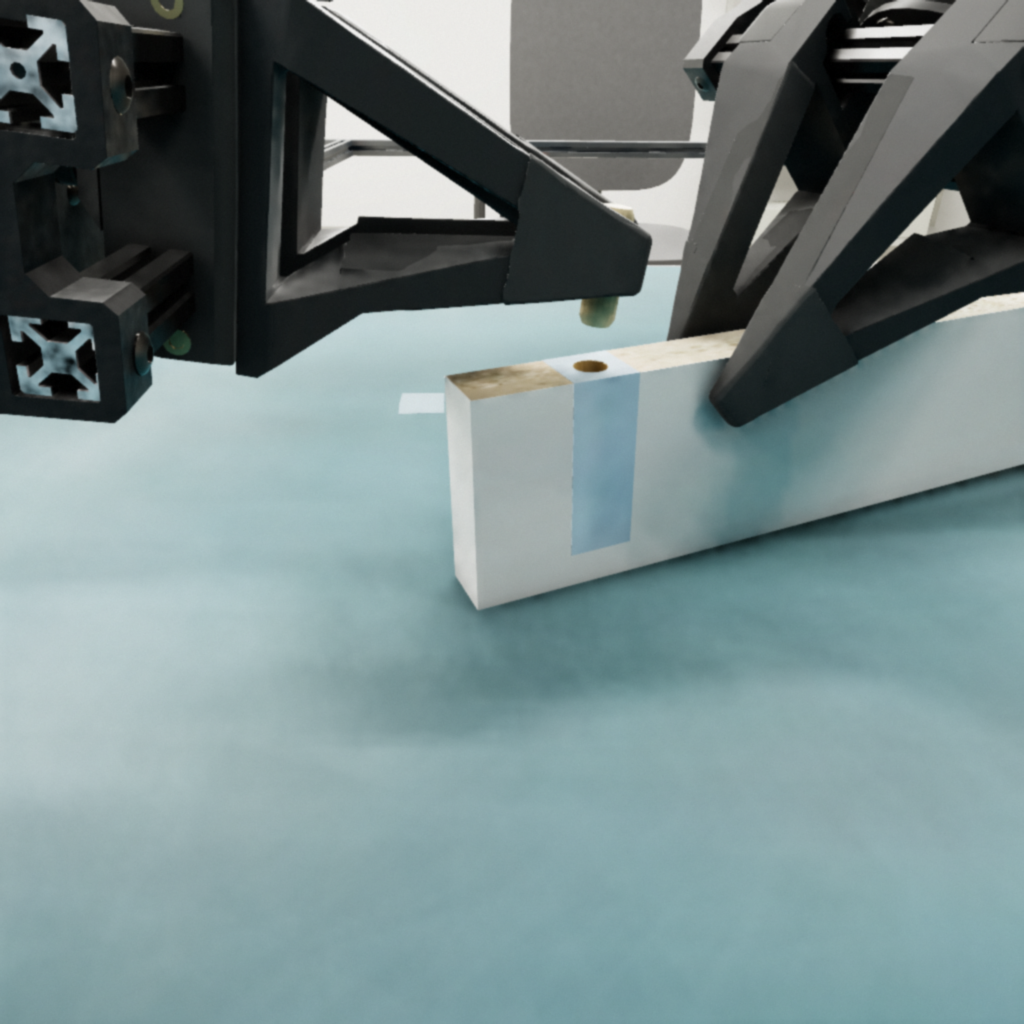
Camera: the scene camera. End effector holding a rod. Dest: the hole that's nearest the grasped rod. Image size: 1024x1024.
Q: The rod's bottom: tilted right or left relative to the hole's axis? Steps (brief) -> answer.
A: Bottom at (595, 323)
20 mm back along its center line: (612, 230)
If it were straight, that would be at (601, 229)
The difference has a component of 11.6 px right
At about 4.79 px/mm, that's 11.6 / 4.79 = 2.4 mm
Its back end leans asin(2.4 / 20) = 7° that way, so its bottom points left
=> Left
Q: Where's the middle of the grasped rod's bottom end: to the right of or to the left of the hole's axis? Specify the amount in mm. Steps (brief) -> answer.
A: Bottom at (595, 323), hole at (590, 366)
Gap along the axis ≈ 9.7 mm
Pushed straight in, it lands at (593, 365)
Its miss has a component of 2.6 px right
Scale that way ≈ 4.39 px/mm
Offset = 2.6 / 4.39 = 0.6 mm
=> Right, 0.6 mm
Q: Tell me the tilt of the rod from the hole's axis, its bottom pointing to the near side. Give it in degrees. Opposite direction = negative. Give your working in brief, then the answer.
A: If it were straight, the rod would be seen about 74° from end-on
It's seen about 75° from end-on
Its back end leans 75 - 74 = 1° to the far side, so its bottom points to the near side
=> 1
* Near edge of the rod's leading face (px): (595, 328)
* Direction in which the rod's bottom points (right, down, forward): [-0.13, 0.86, 0.49]
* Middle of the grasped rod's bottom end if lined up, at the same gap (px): (592, 324)
